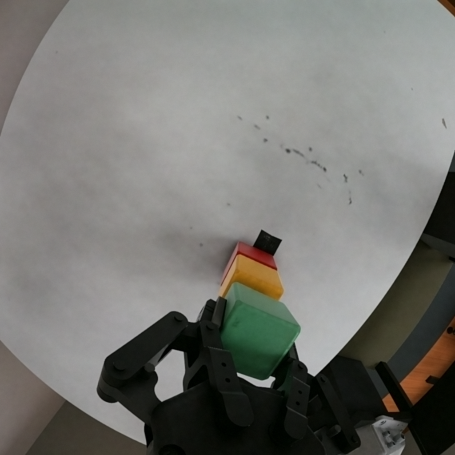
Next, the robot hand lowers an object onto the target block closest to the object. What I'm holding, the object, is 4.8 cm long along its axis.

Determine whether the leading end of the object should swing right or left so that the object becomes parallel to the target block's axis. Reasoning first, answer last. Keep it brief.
Leading end at (246, 316)
30 mm back along its center line: (250, 333)
If it were straight, that would be at (246, 339)
The difference has a component of 4.2 px right
At about 1.43 px/mm, that's 4.2 / 1.43 = 2.9 mm
Its rear end leans asin(2.9 / 30) = 6° that way, so its leading end points left
=> right
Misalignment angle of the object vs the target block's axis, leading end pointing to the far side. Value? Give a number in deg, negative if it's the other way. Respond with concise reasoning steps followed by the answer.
Leading end at (246, 316)
30 mm back along its center line: (250, 333)
If it were straight, that would be at (246, 339)
The difference has a component of 5.1 px to the near side
At about 1.08 px/mm, that's 5.1 / 1.08 = 4.7 mm
Its rear end leans asin(4.7 / 30) = 9° that way, so its leading end points to the far side
=> 9
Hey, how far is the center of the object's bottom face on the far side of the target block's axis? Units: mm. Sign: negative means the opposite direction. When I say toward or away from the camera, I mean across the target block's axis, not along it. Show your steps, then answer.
Leading end at (246, 316), target block at (248, 302)
Gap along the axis ≈ 18.3 mm
Pushed straight on, it lands at (246, 305)
Its miss has a component of 2.9 px to the far side
Scale that way ≈ 0.96 px/mm
Offset = 2.9 / 0.96 = 3.0 mm
=> 3.0
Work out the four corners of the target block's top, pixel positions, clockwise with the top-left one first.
(236, 270), (285, 291), (259, 330), (214, 312)
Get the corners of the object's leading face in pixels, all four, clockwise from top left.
(234, 280), (285, 303), (257, 348), (207, 328)
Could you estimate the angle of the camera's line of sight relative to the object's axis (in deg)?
25°
